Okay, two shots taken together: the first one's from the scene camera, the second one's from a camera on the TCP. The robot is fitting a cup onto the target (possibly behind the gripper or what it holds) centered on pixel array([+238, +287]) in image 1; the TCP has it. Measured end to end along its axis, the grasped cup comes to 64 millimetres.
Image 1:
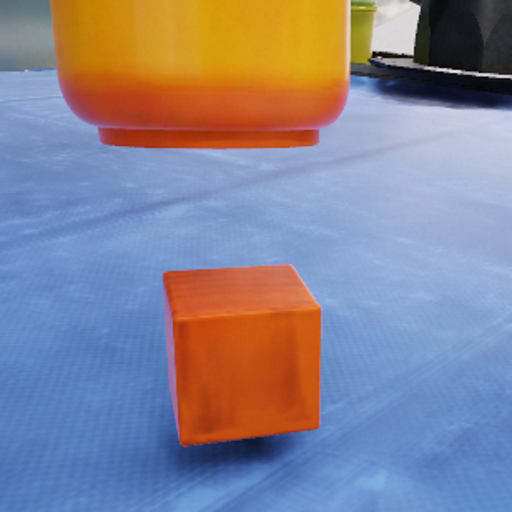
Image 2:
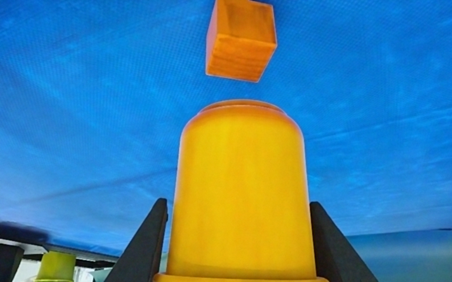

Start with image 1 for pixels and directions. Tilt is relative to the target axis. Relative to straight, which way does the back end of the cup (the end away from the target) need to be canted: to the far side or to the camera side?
Camera side
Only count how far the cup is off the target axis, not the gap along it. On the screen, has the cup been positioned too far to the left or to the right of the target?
It has been positioned too far to the left.
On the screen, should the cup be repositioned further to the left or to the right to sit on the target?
It should be repositioned further to the right.
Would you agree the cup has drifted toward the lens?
No
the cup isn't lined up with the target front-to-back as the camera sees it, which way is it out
back, away from the camera
